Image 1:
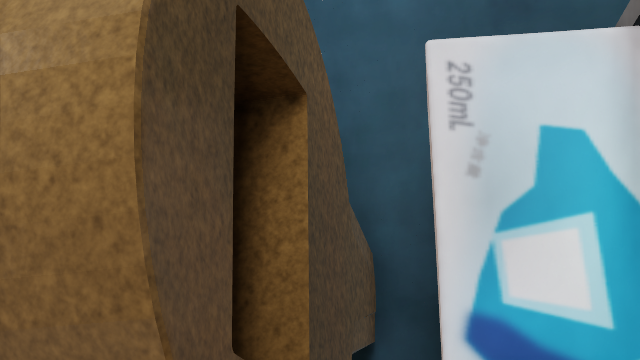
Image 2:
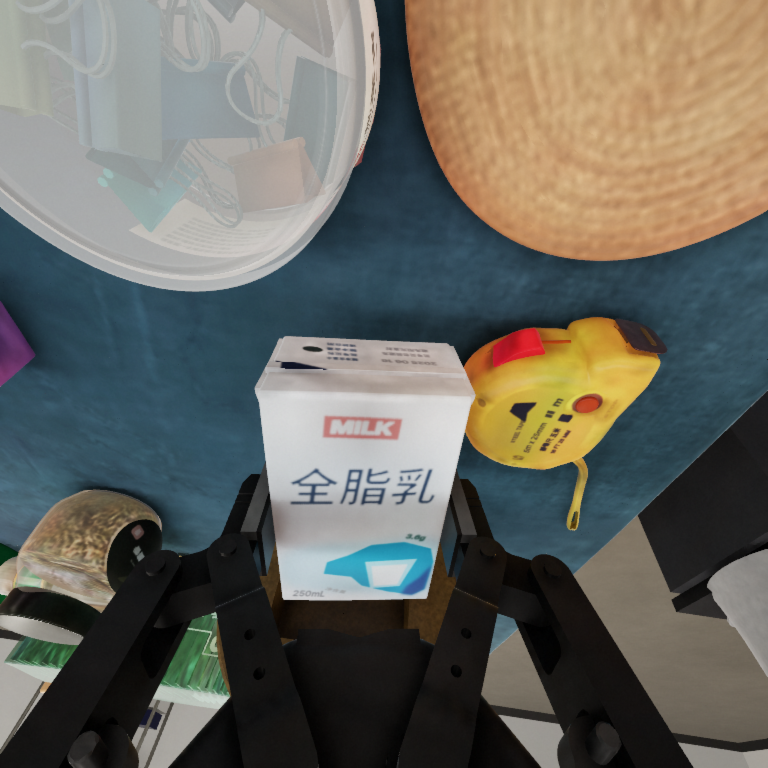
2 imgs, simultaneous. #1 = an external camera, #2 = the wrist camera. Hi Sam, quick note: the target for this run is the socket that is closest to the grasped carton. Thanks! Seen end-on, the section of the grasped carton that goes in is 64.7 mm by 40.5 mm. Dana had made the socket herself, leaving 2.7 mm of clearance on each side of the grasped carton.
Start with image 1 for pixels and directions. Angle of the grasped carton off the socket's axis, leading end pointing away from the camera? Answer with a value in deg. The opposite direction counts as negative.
-10

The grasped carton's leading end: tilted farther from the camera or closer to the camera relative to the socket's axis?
closer
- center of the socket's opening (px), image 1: [274, 203]
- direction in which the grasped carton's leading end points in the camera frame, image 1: [-0.99, 0.06, 0.09]
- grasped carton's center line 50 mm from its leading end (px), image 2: [360, 484]
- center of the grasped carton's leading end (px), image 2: [356, 559]
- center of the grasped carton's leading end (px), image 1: [434, 224]
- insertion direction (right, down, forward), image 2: [-0.06, 0.74, 0.67]

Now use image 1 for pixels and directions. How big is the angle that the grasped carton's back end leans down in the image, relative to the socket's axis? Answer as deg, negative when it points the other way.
3

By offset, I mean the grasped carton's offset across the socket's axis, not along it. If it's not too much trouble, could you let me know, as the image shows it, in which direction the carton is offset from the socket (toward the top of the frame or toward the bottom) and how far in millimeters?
Toward the bottom of the frame, 8 mm

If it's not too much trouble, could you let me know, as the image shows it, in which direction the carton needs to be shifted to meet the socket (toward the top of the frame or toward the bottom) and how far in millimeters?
Toward the top of the frame, 8 mm
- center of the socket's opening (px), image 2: [342, 594]
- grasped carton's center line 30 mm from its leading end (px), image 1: [588, 216]
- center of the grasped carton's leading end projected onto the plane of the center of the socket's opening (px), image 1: [283, 239]
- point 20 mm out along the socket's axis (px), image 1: [369, 192]
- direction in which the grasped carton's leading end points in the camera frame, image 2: [-0.07, 0.85, 0.52]
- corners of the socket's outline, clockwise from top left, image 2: [289, 543], [411, 559], [406, 655], [262, 635]
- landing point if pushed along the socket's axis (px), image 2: [356, 584]

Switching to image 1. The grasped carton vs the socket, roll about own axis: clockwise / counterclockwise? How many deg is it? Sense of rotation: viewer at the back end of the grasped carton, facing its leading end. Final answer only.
counterclockwise, 7°

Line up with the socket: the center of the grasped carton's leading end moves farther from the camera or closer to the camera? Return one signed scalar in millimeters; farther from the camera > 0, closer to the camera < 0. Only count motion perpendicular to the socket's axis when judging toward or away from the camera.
-3

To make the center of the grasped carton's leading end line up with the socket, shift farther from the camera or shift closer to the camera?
closer
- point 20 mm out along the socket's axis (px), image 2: [342, 579]

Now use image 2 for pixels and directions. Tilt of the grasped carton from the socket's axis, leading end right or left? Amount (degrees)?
left, 1°
